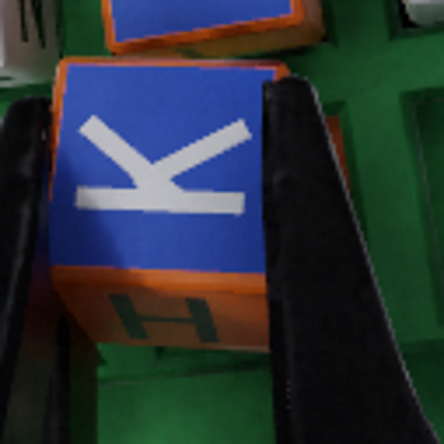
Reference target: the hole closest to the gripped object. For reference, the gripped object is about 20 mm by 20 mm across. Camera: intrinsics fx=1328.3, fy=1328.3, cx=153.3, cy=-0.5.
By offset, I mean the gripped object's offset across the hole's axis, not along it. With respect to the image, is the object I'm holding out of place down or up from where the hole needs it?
down

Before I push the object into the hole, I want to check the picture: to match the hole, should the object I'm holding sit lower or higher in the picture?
higher

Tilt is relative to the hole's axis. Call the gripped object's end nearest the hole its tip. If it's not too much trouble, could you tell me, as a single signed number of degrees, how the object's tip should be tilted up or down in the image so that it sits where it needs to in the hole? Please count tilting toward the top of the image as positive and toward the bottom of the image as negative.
+21.6°

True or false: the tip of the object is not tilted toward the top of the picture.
True

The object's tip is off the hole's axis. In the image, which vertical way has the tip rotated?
Down

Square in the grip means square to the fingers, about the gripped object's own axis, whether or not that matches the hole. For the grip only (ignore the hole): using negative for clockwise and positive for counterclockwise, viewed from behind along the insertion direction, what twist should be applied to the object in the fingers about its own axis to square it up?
6.1°

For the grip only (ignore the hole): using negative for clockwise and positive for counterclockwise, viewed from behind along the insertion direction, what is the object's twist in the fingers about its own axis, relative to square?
-6.1°

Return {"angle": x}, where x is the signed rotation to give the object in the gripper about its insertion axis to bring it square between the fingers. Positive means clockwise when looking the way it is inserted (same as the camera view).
{"angle": -6.1}

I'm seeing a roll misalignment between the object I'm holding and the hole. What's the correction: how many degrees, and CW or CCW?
8.9° CCW

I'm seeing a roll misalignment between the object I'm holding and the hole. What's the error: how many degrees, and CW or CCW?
8.9° CW

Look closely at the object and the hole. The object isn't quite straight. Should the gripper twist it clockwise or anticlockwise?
anticlockwise

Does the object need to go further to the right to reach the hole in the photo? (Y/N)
Y

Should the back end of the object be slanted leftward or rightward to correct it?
It should be slanted leftward.

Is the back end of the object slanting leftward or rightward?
It slants rightward.

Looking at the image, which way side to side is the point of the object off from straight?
Left
